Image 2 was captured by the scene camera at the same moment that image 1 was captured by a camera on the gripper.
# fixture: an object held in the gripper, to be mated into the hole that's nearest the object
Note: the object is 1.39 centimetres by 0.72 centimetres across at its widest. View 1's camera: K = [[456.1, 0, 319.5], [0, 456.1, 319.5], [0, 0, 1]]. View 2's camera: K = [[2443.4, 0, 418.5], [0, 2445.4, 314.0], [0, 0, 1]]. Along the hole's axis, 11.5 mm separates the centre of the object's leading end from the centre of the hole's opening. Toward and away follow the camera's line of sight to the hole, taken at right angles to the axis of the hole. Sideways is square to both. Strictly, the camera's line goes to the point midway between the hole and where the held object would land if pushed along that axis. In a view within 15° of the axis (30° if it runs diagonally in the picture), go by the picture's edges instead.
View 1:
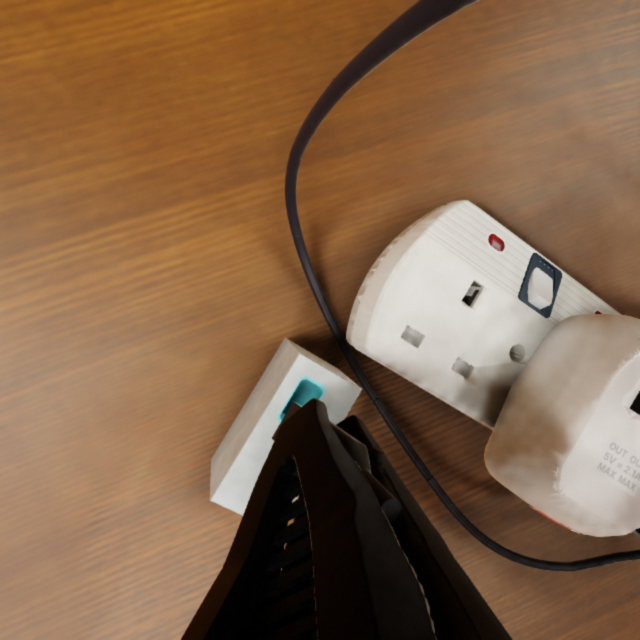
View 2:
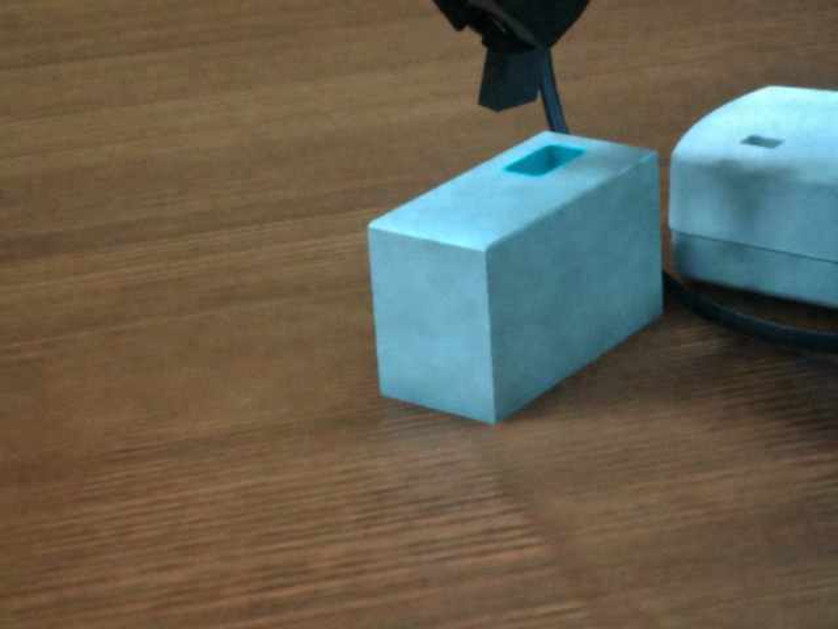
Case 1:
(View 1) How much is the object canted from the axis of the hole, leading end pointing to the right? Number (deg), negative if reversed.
-11
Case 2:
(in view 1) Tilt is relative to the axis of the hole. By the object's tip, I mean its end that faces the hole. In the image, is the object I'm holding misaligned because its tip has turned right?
No
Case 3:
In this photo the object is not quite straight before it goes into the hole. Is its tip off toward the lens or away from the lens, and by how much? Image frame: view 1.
Toward the lens, 6°
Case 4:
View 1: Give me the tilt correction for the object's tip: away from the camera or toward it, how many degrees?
Away from the camera, 6°
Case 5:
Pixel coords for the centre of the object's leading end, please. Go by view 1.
[288, 422]
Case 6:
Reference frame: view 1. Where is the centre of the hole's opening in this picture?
[301, 404]
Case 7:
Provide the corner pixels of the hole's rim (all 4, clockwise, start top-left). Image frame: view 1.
[303, 377], [324, 389], [300, 430], [278, 418]
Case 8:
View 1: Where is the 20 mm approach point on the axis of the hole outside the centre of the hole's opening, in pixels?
[314, 425]
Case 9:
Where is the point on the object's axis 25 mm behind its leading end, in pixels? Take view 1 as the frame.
[327, 456]
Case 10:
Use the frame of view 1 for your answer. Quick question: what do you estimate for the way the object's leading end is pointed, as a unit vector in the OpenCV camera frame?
[-0.43, -0.11, 0.90]
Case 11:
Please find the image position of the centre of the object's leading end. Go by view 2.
[507, 102]
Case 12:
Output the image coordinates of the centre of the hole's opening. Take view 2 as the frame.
[544, 160]
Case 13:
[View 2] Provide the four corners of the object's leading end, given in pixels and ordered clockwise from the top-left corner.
[476, 103], [517, 92], [537, 100], [496, 112]
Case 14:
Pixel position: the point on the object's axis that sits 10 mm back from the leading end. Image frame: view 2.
[517, 47]
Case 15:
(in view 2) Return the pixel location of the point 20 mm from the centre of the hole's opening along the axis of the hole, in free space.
[539, 51]
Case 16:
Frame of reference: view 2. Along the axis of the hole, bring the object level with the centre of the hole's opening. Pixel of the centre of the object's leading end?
[510, 164]
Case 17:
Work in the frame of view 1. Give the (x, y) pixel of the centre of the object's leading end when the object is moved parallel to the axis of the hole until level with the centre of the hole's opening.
[282, 410]
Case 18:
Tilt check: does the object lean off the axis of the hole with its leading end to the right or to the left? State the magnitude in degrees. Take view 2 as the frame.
13° left
